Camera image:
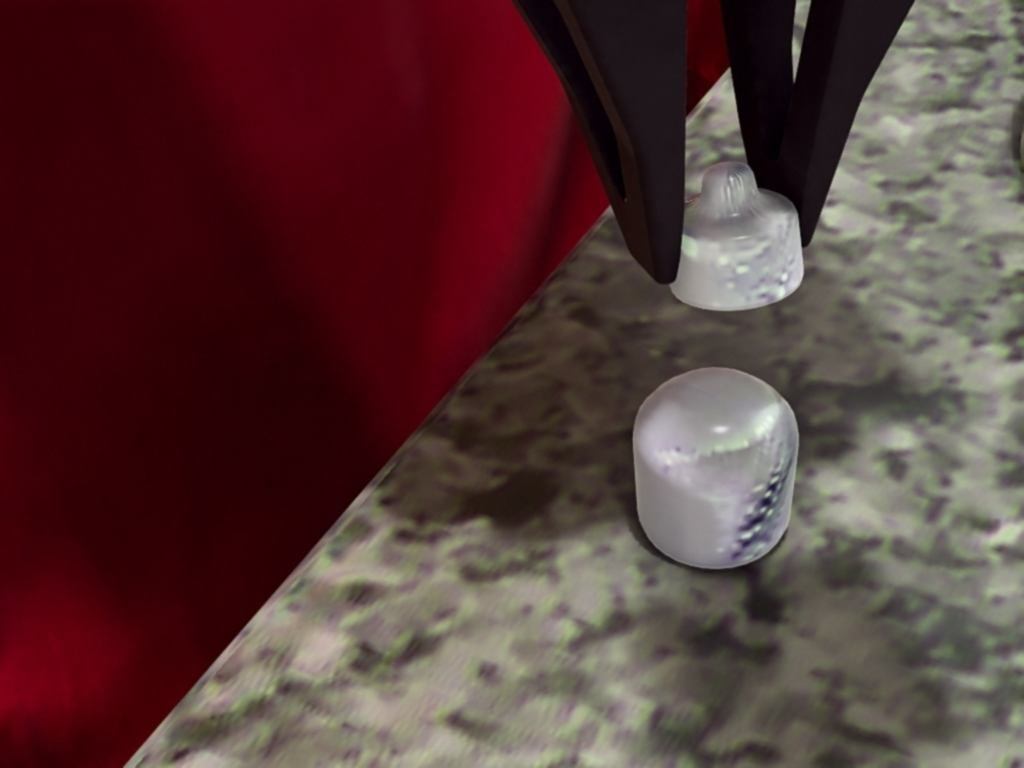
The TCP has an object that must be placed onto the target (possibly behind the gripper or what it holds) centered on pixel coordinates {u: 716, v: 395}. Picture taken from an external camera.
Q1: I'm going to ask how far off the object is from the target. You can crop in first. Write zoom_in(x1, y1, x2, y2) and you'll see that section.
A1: zoom_in(520, 130, 950, 560)
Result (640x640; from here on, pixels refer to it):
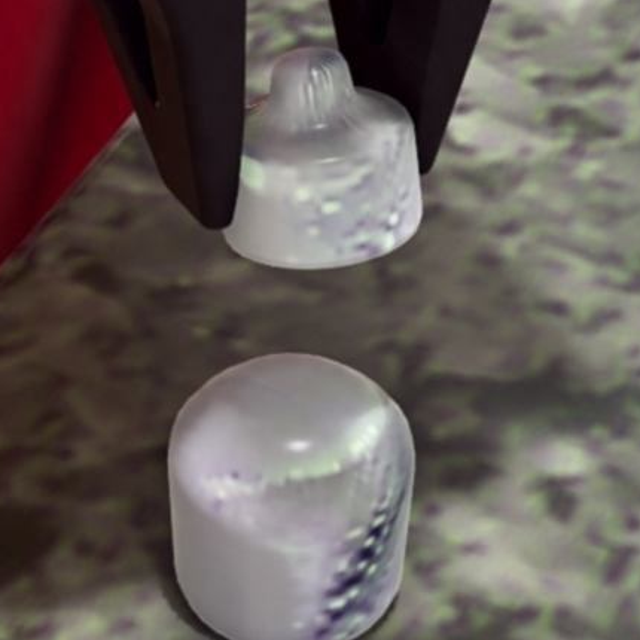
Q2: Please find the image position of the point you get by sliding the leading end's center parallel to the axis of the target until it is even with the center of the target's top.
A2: [317, 379]
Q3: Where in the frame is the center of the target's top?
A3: [292, 395]
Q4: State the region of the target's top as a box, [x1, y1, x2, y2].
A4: [220, 349, 364, 443]
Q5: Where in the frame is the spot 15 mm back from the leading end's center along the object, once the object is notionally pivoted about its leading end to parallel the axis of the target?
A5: [325, 120]
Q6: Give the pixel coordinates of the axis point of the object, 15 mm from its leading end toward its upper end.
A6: [312, 107]
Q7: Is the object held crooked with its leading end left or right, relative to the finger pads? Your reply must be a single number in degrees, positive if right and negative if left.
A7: -0.4
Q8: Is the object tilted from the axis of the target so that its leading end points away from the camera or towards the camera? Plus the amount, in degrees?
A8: 11.9° towards
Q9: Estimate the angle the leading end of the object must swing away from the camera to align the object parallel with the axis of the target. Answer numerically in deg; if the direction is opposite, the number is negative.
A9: 11.9
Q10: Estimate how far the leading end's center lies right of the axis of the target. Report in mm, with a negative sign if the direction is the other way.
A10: 2.9
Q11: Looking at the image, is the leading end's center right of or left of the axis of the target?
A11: Right
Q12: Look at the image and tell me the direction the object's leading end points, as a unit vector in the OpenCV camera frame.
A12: [0.12, 0.87, 0.48]
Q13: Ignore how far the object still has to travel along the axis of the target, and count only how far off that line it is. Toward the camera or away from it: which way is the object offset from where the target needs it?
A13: Away
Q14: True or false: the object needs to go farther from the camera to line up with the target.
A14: False
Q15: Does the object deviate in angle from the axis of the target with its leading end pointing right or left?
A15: Right
